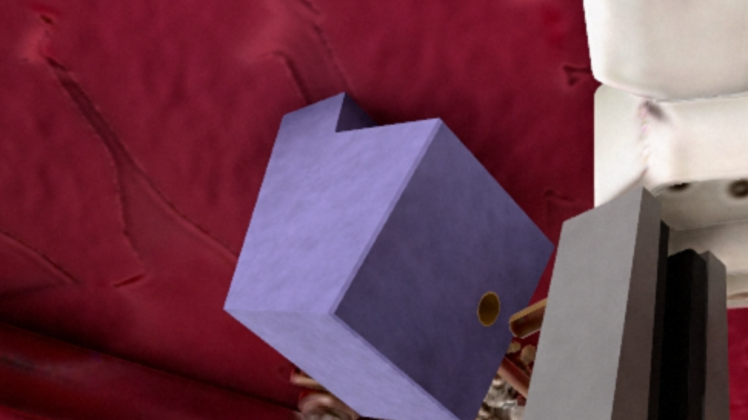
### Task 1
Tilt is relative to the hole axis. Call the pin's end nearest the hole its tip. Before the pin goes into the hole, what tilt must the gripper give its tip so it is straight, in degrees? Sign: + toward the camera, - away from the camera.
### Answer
-13°
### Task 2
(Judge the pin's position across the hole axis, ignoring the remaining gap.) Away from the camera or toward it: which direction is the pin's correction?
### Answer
Away from the camera.
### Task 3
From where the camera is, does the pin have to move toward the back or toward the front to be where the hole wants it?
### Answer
back
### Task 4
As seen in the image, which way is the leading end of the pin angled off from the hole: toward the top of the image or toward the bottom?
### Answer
bottom
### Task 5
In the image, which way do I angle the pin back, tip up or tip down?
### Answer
Tip up
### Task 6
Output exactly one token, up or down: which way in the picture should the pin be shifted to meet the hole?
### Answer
up
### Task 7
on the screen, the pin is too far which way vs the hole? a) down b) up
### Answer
a
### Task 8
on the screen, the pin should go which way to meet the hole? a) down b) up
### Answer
b
